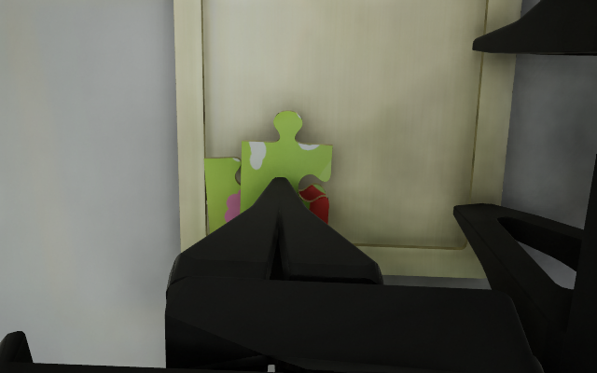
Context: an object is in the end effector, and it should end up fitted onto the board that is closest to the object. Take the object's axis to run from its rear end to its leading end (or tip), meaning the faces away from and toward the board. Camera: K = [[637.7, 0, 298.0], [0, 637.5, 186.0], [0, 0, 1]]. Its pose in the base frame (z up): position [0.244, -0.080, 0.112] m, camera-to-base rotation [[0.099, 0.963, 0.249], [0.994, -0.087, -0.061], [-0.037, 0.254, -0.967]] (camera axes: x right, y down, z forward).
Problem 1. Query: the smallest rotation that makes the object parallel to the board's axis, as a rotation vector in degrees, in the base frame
[1, 0, 0]
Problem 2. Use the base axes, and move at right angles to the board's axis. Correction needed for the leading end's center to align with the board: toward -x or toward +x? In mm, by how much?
21 mm -x
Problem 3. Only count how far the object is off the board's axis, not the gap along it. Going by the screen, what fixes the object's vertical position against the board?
Bring it higher
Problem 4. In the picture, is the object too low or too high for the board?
It's too low in the picture.
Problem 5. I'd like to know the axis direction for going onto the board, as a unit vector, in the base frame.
[0.00, 0.00, -1.00]
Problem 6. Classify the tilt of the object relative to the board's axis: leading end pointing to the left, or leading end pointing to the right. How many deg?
1 deg left
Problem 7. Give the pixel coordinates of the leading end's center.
(285, 185)
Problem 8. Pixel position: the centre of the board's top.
(340, 114)
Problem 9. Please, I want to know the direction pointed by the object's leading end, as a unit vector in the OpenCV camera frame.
[0.01, -0.26, 0.97]
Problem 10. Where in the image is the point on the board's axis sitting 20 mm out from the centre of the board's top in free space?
(342, 124)
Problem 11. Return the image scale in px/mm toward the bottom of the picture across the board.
3.1
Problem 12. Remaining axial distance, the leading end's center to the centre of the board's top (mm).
Can't tell exactly when looking along the axis: about 0 to 14 mm. A side view would help.
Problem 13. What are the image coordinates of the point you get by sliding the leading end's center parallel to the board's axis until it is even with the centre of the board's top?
(286, 183)
